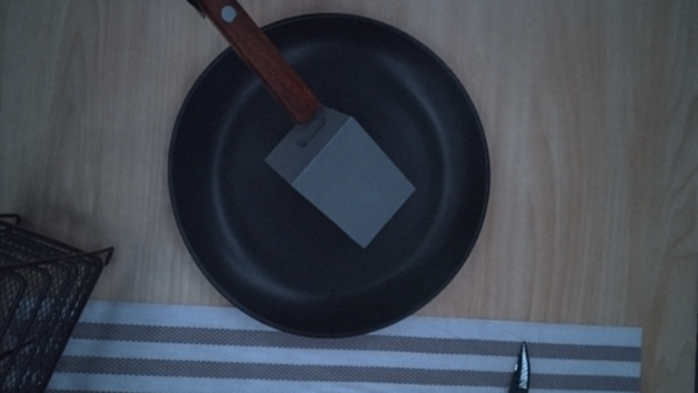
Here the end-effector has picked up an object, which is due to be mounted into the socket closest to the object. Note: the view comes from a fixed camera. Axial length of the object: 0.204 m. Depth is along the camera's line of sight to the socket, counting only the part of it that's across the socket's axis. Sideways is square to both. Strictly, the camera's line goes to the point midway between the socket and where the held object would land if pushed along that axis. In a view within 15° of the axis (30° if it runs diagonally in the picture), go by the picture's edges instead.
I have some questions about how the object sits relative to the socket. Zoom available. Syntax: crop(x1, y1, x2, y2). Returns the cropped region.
crop(190, 0, 390, 200)
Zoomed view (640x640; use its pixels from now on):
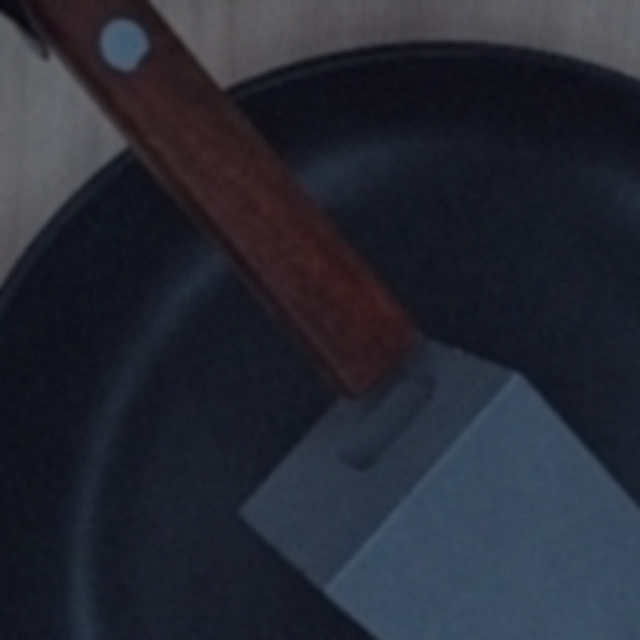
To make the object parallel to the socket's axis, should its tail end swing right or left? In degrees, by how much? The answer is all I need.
left, 4°
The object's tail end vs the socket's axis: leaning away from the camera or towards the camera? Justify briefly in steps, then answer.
If it were straight, the object would be seen about 67° from end-on
It's seen about 71° from end-on
Its tail end leans 71 - 67 = 4° away from the camera, so its leading end points towards the camera
Final answer: away
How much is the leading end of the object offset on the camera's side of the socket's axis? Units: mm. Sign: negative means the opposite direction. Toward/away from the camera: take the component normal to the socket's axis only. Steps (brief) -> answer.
Leading end at [382, 367], socket at [388, 420]
Gap along the axis ≈ 3.6 mm
Pushed straight in, it lands at [396, 382]
Its miss has a component of 21.6 px away from the camera
Scale that way ≈ 2.51 px/mm
Offset = 21.6 / 2.51 = 8.6 mm
Final answer: -8.6
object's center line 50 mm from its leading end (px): [174, 114]
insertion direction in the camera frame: [0.60, 0.57, 0.57]
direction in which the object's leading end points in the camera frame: [0.57, 0.65, 0.51]
